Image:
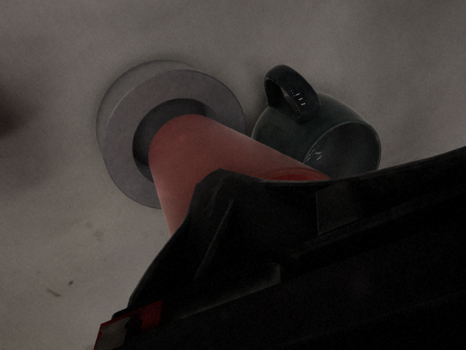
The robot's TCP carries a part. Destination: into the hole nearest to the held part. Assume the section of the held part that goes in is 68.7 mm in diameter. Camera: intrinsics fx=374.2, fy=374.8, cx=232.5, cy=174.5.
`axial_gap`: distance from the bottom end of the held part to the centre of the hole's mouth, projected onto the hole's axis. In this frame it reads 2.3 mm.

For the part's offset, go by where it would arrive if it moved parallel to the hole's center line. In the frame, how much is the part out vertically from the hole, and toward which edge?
6 mm, toward the bottom edge
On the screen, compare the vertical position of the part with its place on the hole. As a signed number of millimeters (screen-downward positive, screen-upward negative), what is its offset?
+6 mm
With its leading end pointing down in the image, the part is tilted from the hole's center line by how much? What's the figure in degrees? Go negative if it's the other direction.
0
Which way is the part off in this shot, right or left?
It's off to the right.
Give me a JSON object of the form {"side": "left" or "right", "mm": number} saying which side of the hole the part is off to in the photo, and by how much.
{"side": "right", "mm": 5}
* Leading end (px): (187,152)
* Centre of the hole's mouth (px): (180,145)
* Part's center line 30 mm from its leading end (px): (201,168)
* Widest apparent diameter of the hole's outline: 95 px
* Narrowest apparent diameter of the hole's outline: 85 px
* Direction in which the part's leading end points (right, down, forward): [-0.41, -0.41, 0.81]
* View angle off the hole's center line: 27°
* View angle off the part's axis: 29°
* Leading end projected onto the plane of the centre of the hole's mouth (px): (186,151)
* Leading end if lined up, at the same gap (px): (181,146)
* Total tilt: 0°
